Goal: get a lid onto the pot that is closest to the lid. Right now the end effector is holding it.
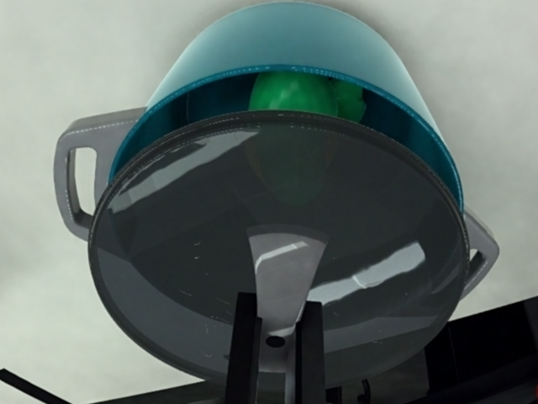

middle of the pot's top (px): [282, 237]
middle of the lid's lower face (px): [277, 287]
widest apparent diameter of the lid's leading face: 377 px
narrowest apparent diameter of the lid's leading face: 273 px
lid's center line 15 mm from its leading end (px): [276, 328]
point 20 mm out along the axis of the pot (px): [279, 288]
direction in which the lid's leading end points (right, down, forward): [0.04, -0.76, 0.64]
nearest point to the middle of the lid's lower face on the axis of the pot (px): [280, 277]
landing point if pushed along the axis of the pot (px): [280, 247]
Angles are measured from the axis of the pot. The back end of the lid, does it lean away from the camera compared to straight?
No
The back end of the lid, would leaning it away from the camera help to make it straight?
Yes
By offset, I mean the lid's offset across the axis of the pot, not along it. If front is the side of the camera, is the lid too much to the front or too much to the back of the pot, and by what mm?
Too much to the back, 5 mm.
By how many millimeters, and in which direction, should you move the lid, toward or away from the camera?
5 mm toward the camera
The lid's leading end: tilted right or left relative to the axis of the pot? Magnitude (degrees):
left, 1.2 degrees
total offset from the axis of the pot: 5 mm
